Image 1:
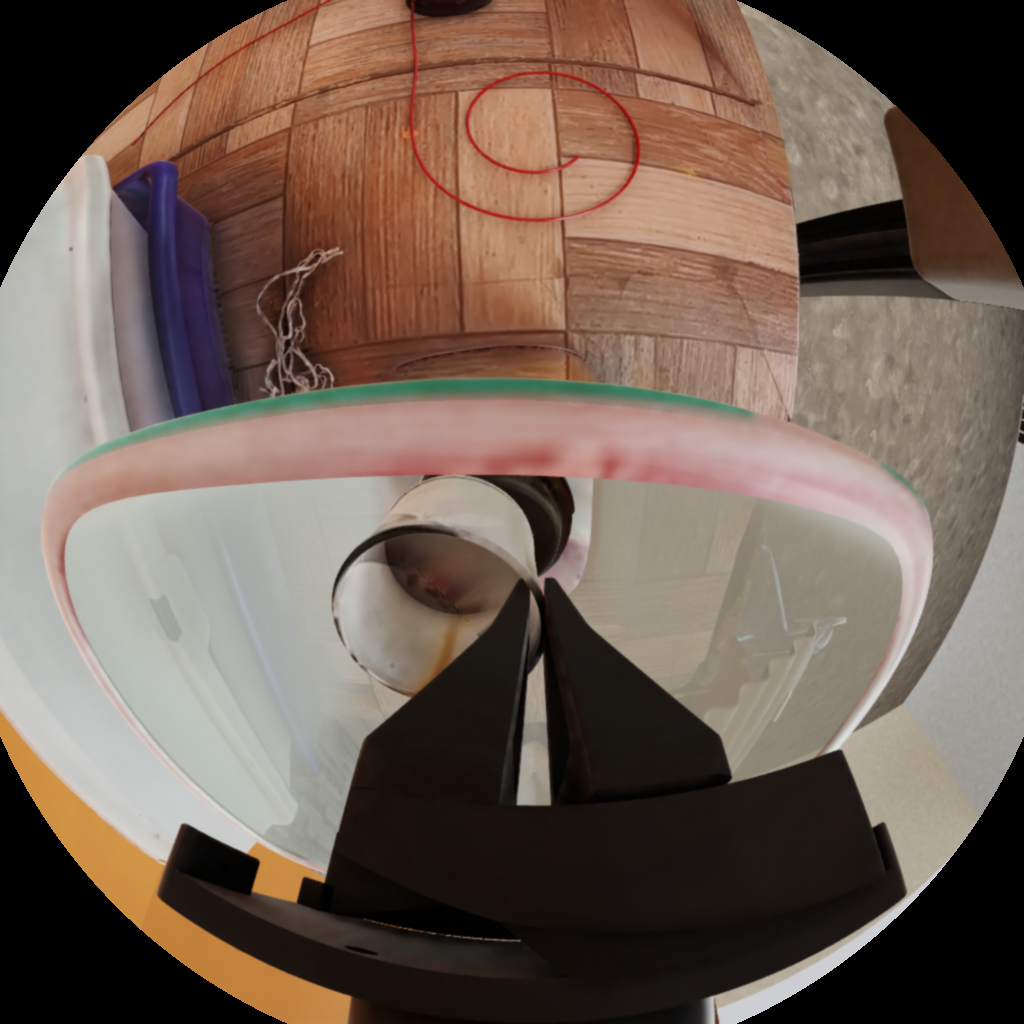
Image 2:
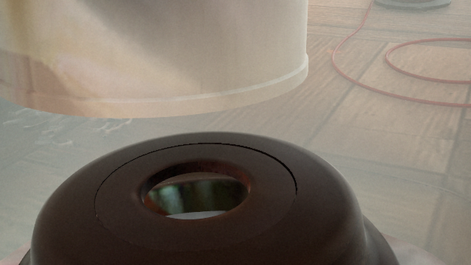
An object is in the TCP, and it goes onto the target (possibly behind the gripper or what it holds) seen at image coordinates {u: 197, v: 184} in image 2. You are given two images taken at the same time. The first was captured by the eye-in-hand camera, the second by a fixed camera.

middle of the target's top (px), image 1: [491, 542]
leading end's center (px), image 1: [457, 549]
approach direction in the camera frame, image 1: [-0.02, -0.41, 0.91]
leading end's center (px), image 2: [155, 67]
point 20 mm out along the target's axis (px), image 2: [190, 92]
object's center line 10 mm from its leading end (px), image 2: [153, 18]
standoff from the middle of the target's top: 20.7 mm
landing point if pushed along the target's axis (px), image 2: [165, 155]
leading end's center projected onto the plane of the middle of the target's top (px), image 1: [461, 527]
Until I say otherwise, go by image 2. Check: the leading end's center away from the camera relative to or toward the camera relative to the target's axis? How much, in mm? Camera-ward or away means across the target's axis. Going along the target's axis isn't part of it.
14.4 mm away
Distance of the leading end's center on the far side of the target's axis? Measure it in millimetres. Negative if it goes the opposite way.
14.4
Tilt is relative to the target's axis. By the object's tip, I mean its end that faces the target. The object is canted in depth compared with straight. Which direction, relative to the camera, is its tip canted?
Toward the camera
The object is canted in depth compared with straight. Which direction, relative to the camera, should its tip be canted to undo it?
Away from the camera
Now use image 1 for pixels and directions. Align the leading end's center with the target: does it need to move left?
no
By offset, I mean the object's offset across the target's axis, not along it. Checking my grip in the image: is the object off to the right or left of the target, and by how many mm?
Left, 14.6 mm
